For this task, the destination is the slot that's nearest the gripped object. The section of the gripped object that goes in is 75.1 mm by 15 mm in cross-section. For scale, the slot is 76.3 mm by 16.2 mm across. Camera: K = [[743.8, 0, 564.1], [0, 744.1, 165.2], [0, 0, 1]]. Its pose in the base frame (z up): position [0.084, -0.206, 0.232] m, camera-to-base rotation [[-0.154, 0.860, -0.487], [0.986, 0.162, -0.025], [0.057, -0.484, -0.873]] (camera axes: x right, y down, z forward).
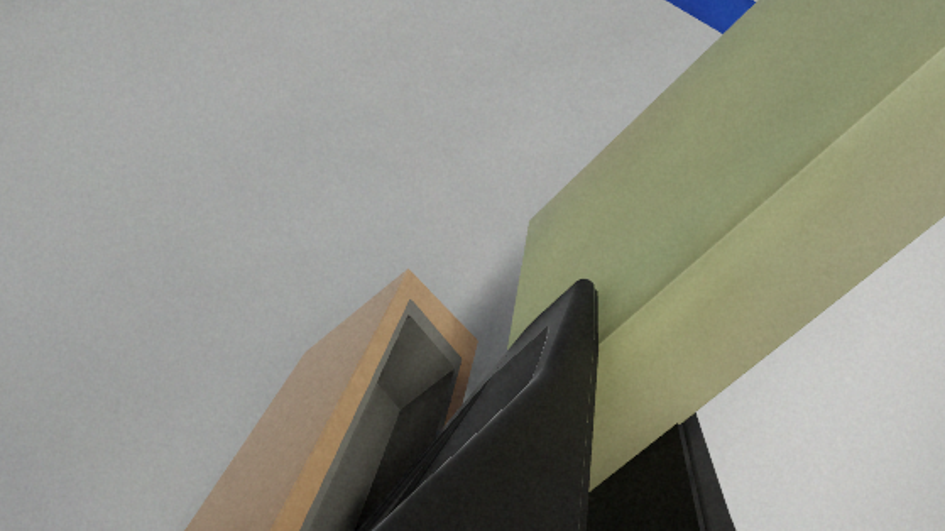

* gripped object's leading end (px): (542, 329)
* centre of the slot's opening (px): (393, 444)
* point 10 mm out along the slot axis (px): (434, 413)
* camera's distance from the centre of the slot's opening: 14.5 cm
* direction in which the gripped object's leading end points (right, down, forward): [-0.72, 0.65, 0.24]
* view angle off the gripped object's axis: 67°
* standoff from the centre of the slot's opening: 33 mm
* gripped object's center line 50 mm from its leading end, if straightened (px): (772, 155)
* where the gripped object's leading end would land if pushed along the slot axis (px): (406, 433)
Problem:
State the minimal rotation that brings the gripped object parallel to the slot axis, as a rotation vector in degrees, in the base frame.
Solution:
[-4, -2, -2]
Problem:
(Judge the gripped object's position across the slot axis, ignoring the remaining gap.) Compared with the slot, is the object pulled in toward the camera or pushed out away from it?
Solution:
Pushed out
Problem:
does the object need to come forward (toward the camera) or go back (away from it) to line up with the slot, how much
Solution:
forward, 5 mm
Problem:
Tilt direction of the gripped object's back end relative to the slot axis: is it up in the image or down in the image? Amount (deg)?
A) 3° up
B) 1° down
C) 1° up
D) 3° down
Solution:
A
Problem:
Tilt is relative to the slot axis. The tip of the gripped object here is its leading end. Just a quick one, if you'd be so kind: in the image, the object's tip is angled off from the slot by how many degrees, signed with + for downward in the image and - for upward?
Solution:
+3°
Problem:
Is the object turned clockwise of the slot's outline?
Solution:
No.
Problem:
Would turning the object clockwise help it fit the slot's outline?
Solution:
Yes.
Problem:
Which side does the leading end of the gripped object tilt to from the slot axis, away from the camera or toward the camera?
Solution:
away
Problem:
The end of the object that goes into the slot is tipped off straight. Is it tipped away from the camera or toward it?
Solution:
away
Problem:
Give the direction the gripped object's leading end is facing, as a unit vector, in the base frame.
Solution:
[0.56, -0.61, -0.57]
